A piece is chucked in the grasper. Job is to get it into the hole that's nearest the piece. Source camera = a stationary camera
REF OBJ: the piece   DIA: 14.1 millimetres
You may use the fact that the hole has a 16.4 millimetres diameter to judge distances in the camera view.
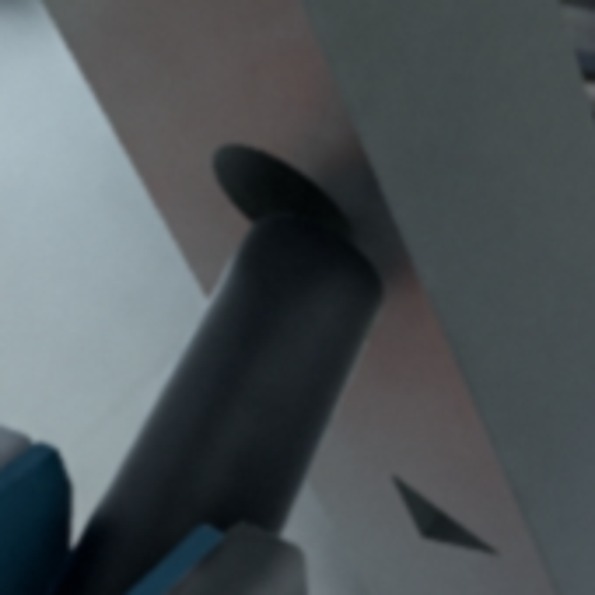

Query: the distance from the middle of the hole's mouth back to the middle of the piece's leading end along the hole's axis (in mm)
0.5 mm
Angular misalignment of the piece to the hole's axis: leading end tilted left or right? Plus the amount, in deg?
left, 6°
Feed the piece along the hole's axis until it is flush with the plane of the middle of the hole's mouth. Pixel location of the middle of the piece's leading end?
(324, 247)
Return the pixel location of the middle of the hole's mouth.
(283, 205)
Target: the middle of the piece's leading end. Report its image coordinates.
(321, 252)
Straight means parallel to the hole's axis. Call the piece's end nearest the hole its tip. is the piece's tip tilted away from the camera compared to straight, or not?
yes
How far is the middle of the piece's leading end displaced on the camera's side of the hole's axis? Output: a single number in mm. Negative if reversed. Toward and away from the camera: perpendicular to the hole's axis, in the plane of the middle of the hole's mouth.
-2.1
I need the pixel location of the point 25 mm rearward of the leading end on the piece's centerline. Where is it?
(206, 484)
